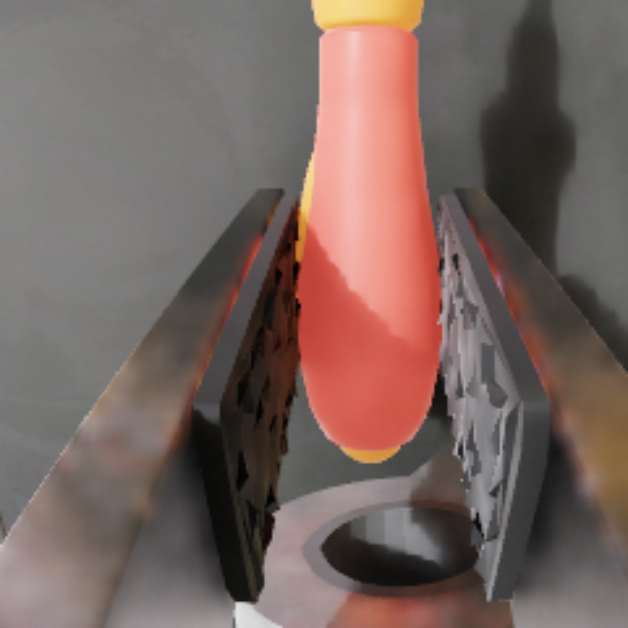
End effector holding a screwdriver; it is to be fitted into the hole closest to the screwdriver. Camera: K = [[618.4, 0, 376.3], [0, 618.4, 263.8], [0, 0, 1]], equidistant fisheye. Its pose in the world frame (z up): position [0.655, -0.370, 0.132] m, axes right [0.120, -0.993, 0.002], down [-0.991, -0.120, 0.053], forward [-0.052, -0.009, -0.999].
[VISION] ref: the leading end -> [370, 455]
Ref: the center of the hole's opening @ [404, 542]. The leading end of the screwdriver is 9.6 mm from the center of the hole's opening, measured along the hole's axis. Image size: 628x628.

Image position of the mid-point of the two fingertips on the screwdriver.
[369, 265]
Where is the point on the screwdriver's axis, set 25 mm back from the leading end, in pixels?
[369, 303]
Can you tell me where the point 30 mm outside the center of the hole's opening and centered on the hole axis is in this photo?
[391, 339]
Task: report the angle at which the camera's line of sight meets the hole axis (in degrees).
61
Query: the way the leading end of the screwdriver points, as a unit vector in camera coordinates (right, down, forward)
[0.00, 0.97, 0.23]
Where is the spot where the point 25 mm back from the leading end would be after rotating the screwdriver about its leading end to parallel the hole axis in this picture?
[359, 297]
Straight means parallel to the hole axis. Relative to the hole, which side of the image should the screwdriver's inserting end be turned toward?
Right
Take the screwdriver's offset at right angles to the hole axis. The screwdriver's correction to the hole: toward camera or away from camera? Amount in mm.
Toward camera, 11.7 mm.
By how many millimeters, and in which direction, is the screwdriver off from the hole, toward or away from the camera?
11.7 mm away from the camera
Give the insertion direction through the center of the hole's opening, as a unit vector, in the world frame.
[-0.98, -0.19, 0.00]
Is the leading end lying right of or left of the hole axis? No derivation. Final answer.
Left
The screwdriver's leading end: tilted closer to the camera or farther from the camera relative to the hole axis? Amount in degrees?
10° farther
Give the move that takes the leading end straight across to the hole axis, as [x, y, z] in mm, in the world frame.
[0.8, -4.2, 11.7]
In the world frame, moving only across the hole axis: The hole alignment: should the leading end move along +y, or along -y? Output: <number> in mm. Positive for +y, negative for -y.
-4.2
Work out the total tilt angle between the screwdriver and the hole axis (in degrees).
11
